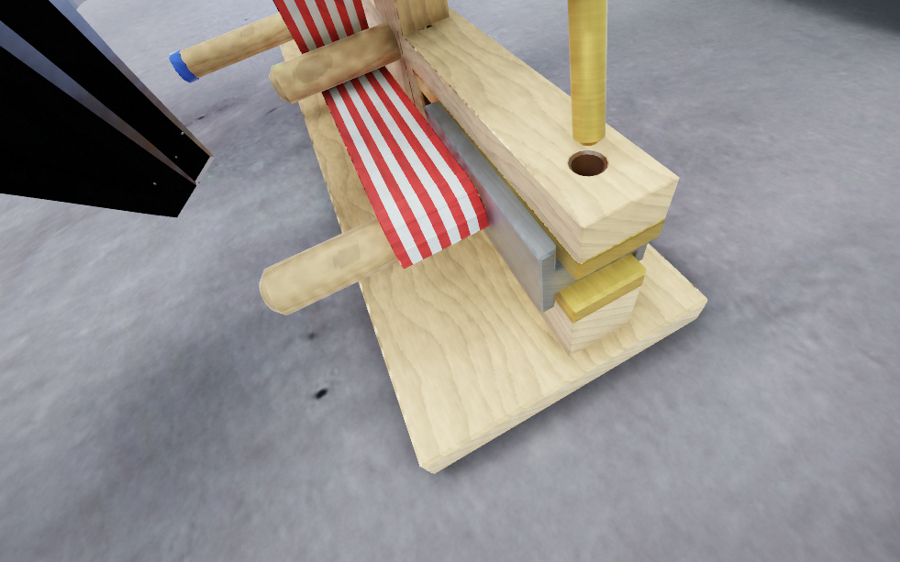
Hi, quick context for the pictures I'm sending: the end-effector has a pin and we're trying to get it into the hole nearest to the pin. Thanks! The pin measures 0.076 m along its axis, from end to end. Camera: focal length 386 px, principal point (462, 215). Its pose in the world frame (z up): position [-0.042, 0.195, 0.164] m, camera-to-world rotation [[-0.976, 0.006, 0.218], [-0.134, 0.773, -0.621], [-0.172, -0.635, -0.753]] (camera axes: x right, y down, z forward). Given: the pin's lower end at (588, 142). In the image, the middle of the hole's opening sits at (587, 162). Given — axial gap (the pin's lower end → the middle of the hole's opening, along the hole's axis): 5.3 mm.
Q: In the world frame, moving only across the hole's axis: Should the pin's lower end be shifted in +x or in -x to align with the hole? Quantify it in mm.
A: -x, 0.2 mm
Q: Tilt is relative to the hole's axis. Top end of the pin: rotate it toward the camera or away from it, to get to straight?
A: Toward
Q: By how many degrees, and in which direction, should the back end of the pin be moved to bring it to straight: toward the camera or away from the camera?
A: 13°, toward the camera
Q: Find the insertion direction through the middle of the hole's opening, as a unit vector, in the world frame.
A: [0.00, 0.00, -1.00]
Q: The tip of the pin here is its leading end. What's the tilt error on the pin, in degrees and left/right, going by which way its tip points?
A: 5° right
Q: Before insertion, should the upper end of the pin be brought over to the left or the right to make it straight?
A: right
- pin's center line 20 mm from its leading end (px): (587, 31)
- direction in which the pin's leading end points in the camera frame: [0.20, 0.79, 0.57]
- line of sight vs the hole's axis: 47°
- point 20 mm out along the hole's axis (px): (596, 72)
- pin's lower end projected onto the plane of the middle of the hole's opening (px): (586, 162)
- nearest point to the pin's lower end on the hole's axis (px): (589, 142)
